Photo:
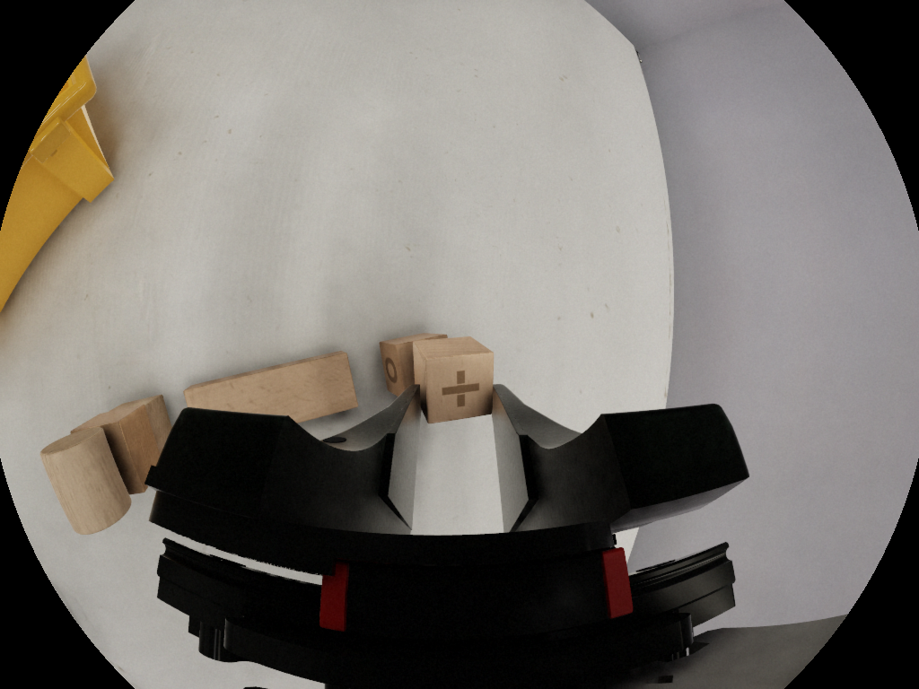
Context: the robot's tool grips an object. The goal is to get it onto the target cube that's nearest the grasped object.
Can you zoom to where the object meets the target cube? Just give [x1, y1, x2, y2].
[360, 280, 510, 430]
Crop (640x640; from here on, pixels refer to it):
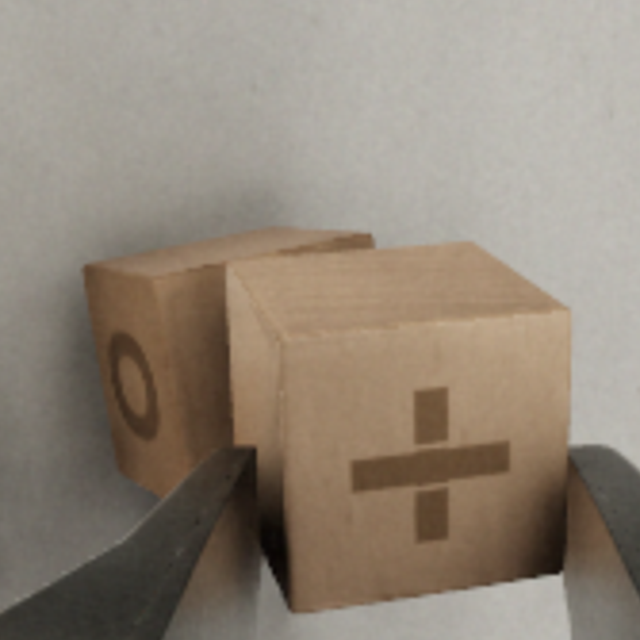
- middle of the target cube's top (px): (286, 373)
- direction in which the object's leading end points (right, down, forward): [-0.30, -0.25, 0.92]

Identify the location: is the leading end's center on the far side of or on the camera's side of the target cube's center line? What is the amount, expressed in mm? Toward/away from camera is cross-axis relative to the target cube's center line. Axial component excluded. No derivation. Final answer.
far side, 4.1 mm

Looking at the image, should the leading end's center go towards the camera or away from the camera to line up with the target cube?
towards
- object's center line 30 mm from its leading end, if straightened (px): (497, 405)
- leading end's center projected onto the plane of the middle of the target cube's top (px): (320, 362)
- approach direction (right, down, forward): [-0.51, -0.06, 0.86]

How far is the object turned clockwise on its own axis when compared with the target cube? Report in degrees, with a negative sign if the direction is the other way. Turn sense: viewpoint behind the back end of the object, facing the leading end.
4

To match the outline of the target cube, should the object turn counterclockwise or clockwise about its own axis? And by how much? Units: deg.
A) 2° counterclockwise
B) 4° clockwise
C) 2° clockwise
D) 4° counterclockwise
D
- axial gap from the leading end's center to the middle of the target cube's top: 9.1 mm

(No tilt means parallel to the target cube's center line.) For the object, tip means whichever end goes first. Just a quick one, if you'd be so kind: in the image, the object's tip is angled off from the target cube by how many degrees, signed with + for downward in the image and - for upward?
-14°
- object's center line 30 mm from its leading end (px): (432, 466)

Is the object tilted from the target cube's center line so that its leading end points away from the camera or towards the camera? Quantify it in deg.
away, 10°

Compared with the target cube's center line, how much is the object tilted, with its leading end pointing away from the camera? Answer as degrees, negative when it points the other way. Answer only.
10
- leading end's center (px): (355, 370)
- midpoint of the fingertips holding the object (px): (404, 472)
